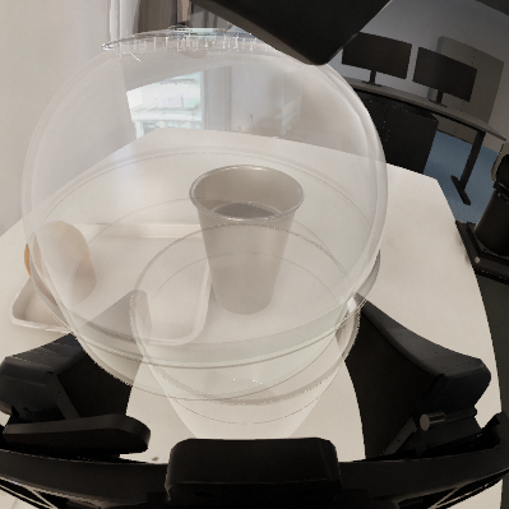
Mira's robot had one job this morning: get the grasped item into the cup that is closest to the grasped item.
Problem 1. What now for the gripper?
Tilt the grasped item's tail end 4° left and 3° to the near side, pivoting on its leading end. Move the grasped item 12.7 mm right and 9.5 mm to the far side. Then guide it straight in.

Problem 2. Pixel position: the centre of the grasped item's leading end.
(205, 264)

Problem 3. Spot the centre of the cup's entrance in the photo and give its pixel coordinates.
(245, 291)

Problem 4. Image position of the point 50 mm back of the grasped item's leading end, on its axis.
(208, 77)

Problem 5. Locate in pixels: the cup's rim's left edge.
(135, 295)

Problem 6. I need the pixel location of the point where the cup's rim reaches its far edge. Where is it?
(239, 225)

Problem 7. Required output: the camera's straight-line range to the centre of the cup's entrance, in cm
10.6 cm

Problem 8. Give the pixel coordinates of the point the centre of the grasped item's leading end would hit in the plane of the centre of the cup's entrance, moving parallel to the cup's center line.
(210, 313)

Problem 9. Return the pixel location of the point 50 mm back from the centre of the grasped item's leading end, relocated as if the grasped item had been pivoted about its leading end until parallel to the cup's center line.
(190, 79)
